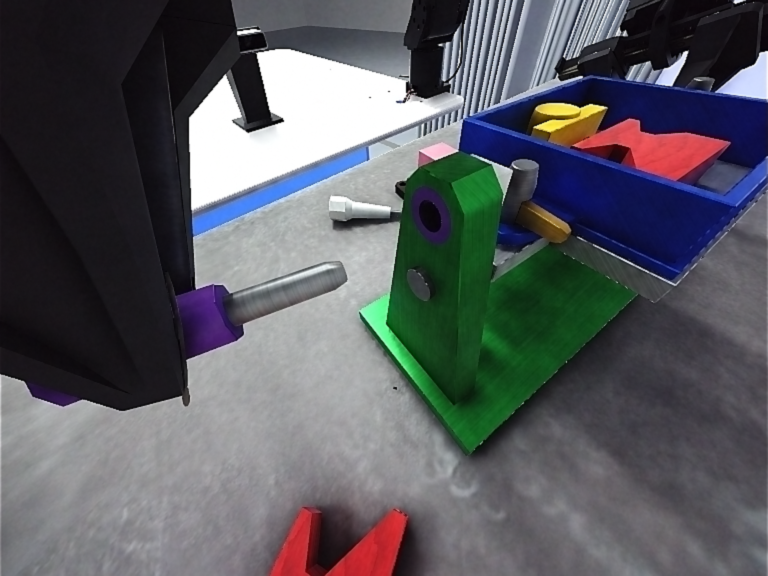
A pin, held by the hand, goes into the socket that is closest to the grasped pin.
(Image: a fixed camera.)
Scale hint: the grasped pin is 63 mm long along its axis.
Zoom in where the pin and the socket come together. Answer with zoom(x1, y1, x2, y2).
zoom(200, 170, 500, 470)
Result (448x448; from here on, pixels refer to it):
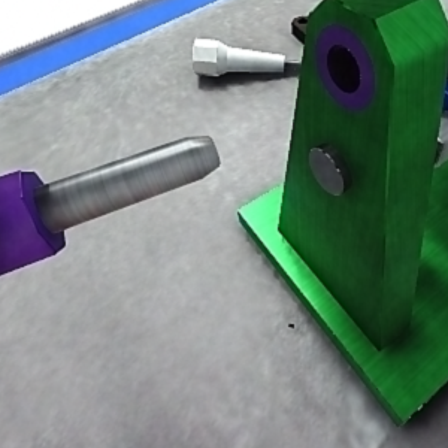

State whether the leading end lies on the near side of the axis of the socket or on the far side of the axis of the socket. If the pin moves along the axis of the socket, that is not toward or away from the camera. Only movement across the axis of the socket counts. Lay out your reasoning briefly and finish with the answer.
Leading end at [215, 150], socket at [343, 69]
Gap along the axis ≈ 31.1 mm
Pushed straight in, it lands at [344, 81]
Its miss has a component of 4.2 px to the far side
Scale that way ≈ 2.92 px/mm
Offset = 4.2 / 2.92 = 1.4 mm
Answer: Far side

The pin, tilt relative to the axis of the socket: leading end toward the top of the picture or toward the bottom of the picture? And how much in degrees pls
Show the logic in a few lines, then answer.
Leading end at [215, 150]
30 mm back along its center line: [39, 212]
If it were straight, that would be at [47, 240]
The difference has a component of 28.6 px toward the top of the picture
At about 6.46 px/mm, that's 28.6 / 6.46 = 4.4 mm
Its back end leans asin(4.4 / 30) = 8° that way, so its leading end points toward the bottom of the picture
Answer: 8° down
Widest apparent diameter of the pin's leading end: 37 px
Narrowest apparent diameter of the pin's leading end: 5 px
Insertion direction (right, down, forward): [0.81, -0.48, 0.34]
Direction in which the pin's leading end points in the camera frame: [0.90, -0.35, 0.25]
